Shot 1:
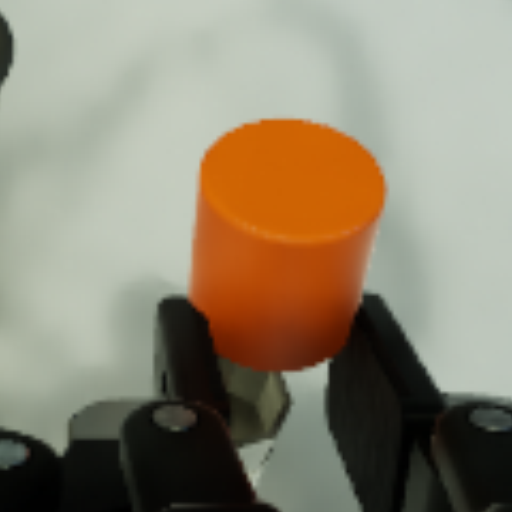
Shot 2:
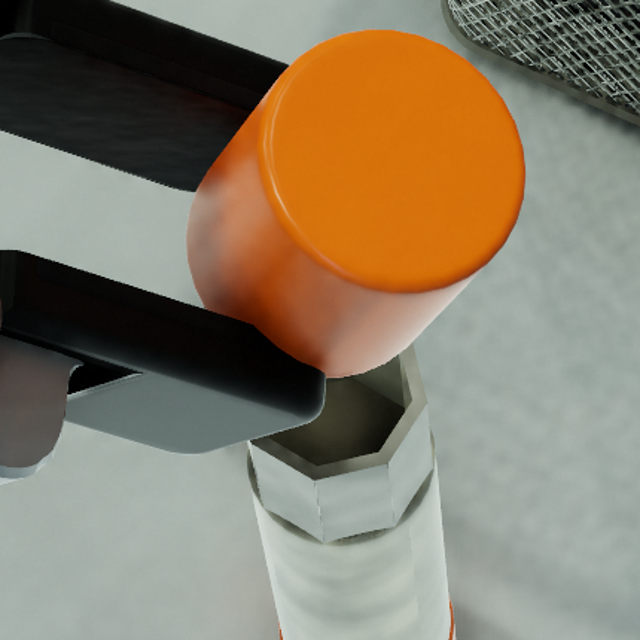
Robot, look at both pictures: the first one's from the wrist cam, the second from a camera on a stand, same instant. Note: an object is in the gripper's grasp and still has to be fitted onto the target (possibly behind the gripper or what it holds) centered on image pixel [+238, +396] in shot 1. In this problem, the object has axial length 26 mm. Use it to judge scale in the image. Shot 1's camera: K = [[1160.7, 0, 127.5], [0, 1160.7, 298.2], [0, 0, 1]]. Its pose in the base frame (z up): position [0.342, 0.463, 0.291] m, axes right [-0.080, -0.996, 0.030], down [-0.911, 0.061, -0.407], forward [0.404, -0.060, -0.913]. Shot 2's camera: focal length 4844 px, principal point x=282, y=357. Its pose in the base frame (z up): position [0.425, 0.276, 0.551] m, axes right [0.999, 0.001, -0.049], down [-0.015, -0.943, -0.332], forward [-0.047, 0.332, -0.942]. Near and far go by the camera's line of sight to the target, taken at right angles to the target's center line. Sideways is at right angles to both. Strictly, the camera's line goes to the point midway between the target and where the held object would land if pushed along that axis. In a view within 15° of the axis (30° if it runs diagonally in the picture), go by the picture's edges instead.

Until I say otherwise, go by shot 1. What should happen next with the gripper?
Tilt the object's top 7° right and 17° towards the camera, pivoting on its bottom. Then guide it straight on.
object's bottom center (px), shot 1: x=270, y=311
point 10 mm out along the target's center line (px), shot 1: x=245, y=376
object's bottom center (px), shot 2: x=311, y=254
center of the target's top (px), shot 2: x=330, y=388
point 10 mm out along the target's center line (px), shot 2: x=326, y=355
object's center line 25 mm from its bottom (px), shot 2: x=391, y=162
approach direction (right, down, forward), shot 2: [0.05, 0.33, 0.94]
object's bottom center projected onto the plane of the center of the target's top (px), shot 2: x=328, y=390
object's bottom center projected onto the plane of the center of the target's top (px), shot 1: x=239, y=397
